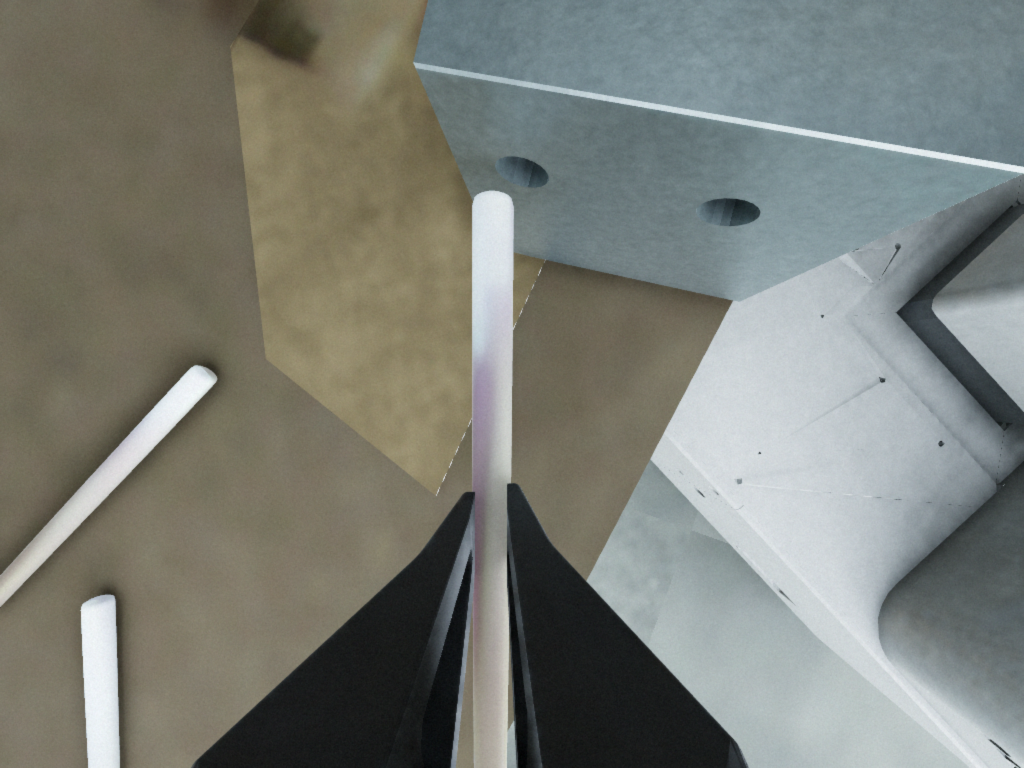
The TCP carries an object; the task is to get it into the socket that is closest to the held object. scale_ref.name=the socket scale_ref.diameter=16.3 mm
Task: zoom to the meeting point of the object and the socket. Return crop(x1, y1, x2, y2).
crop(380, 100, 620, 340)
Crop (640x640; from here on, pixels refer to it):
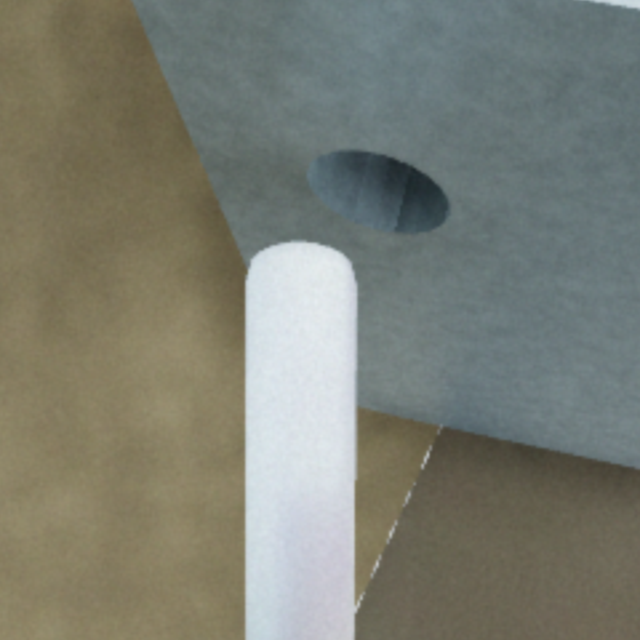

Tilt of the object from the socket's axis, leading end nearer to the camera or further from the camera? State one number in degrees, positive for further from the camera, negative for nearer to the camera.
5

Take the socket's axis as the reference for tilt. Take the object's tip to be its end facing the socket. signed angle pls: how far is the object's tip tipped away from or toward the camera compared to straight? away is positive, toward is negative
+5°

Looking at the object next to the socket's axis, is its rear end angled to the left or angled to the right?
Right

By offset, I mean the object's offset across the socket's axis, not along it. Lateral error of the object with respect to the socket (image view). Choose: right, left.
Left

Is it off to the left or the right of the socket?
left

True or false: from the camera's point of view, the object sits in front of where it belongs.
True

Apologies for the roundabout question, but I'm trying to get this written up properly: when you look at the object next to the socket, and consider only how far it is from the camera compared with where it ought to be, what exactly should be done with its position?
Move it farther from the camera
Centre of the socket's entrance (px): (378, 194)
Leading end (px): (301, 261)
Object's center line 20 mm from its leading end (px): (300, 442)
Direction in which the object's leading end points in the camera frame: [0.00, -1.00, 0.04]
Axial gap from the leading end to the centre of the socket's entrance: 10 mm
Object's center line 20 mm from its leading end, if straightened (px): (257, 440)
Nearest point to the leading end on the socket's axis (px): (356, 285)
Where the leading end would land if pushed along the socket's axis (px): (324, 168)
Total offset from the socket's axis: 7 mm
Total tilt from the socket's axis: 14°
